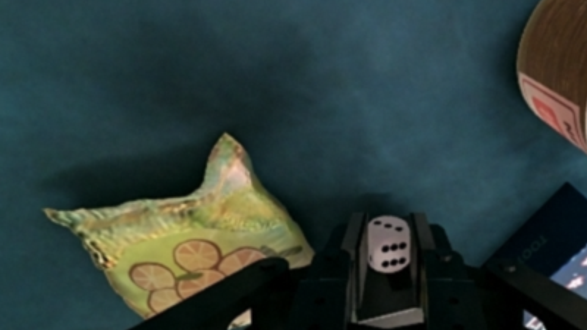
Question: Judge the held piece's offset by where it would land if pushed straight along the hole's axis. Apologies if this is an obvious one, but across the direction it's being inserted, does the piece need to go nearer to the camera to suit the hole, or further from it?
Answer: nearer
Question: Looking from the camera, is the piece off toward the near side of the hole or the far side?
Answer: Far side
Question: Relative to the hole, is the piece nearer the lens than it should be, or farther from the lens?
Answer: Farther
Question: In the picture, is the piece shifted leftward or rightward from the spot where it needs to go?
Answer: It's shifted leftward.
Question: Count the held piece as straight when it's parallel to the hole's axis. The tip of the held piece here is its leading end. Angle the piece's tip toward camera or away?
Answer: away
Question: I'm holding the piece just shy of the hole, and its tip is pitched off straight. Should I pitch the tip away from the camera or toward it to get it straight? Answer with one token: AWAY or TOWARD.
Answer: AWAY
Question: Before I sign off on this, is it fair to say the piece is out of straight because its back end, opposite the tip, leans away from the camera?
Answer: Yes
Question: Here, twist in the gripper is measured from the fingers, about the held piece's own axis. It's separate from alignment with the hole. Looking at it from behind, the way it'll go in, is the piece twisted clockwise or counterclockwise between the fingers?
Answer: counterclockwise
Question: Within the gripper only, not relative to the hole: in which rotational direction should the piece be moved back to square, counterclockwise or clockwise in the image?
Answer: Clockwise
